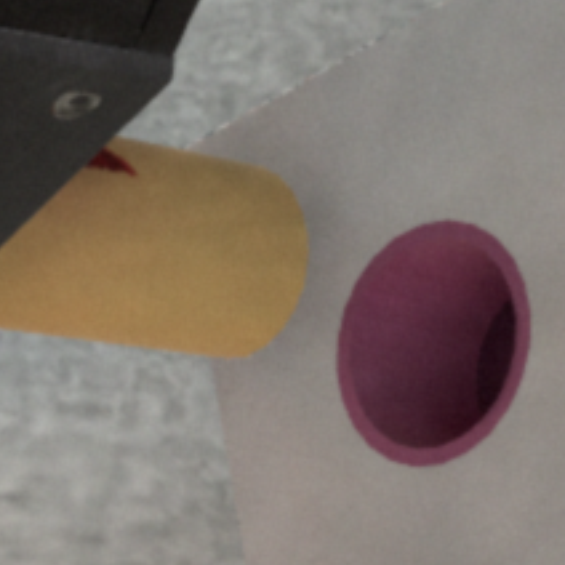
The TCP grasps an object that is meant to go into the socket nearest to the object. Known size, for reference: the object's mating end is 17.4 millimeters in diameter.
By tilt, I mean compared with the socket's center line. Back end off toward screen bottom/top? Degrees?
Toward screen bottom, 3.4°
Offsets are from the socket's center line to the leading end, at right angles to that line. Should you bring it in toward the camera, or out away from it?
In toward the camera
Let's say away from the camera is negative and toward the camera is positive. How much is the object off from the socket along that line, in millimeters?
-10 mm
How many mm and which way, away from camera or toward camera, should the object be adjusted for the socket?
10 mm toward the camera.
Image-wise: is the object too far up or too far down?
Too far up
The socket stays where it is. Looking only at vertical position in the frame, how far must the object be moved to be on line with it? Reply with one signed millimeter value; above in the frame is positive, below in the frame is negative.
-3 mm
